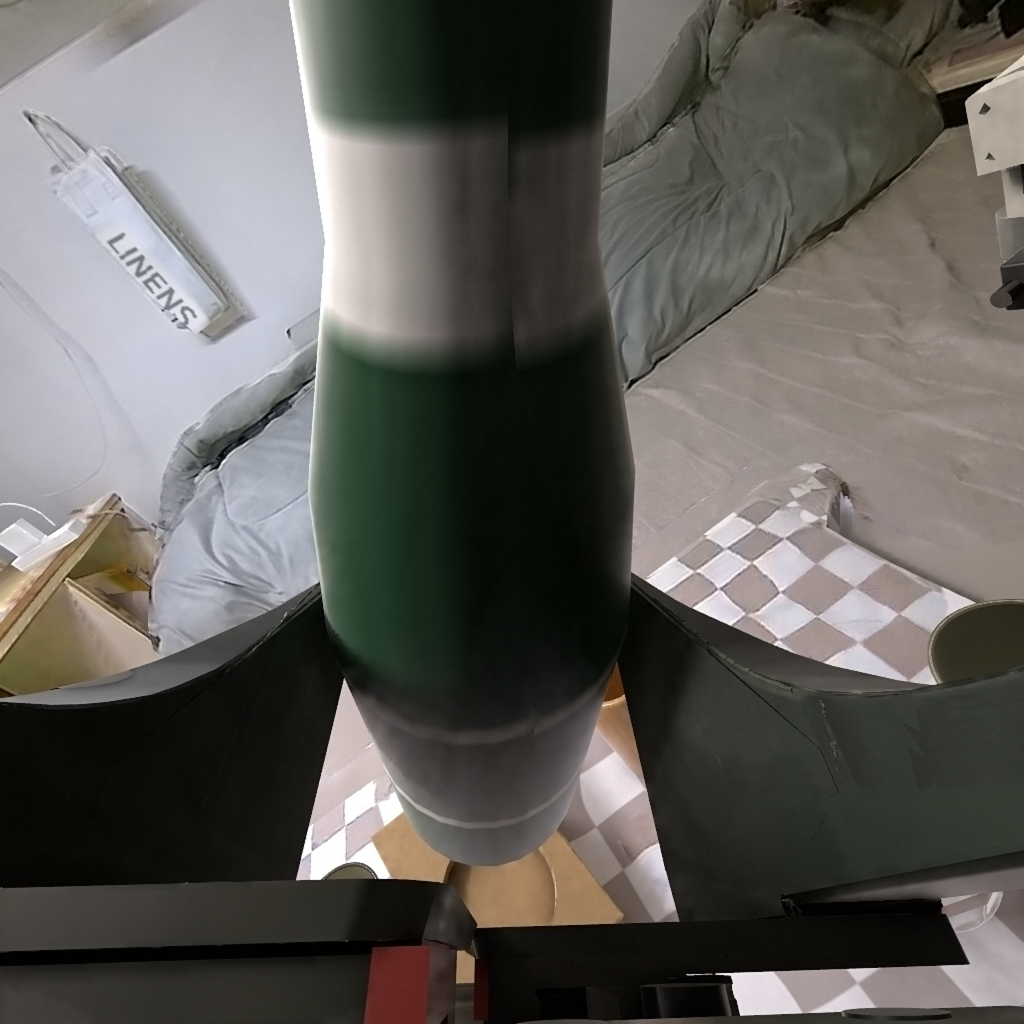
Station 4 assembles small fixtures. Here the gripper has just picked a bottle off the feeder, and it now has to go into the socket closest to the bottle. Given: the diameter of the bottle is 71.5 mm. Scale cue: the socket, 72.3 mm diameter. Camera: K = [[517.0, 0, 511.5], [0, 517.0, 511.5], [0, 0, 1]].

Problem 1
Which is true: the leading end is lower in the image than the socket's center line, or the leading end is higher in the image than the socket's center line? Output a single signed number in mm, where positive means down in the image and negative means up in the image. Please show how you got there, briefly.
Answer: Leading end at [487, 760], socket at [499, 888]
Gap along the axis ≈ 184.2 mm
Pushed straight in, it lands at [500, 880]
Its miss has a component of 8.4 px up in the image
Scale that way ≈ 1.89 px/mm
Offset = 8.4 / 1.89 = 4.4 mm
So: -4.4
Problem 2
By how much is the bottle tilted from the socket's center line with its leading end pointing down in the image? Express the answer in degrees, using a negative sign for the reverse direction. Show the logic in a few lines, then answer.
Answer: Leading end at [487, 760]
50 mm back along its center line: [485, 705]
If it were straight, that would be at [481, 698]
The difference has a component of 7.4 px down in the image
At about 2.81 px/mm, that's 7.4 / 2.81 = 2.6 mm
Its tail end leans asin(2.6 / 50) = 3° that way, so its leading end points up in the image
So: -3
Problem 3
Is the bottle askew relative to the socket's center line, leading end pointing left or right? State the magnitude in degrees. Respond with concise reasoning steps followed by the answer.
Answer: Leading end at [487, 760]
50 mm back along its center line: [485, 705]
If it were straight, that would be at [481, 698]
The difference has a component of 4.4 px right
At about 2.98 px/mm, that's 4.4 / 2.98 = 1.5 mm
Its tail end leans asin(1.5 / 50) = 2° that way, so its leading end points left
So: left, 2 degrees
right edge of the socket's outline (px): [556, 888]
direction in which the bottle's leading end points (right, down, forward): [-0.02, 0.70, 0.71]
